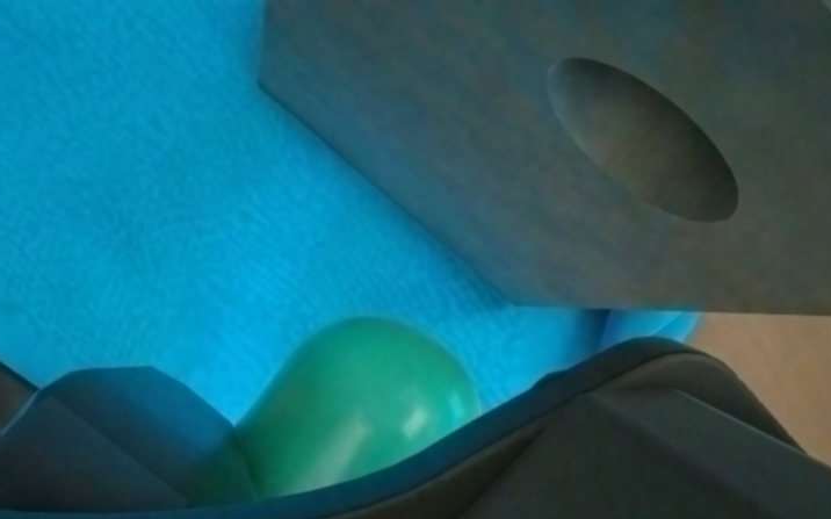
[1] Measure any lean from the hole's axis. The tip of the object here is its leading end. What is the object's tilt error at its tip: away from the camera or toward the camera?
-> The tip is off by 4° toward the camera.
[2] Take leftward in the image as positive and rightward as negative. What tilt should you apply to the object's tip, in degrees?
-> 8°
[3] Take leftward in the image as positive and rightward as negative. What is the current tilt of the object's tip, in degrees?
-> -8°
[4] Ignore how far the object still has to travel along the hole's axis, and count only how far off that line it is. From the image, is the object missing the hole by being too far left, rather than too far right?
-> Yes
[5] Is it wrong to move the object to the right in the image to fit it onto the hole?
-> No
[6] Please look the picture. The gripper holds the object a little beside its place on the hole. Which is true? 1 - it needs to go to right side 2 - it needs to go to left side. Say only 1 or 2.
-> 1
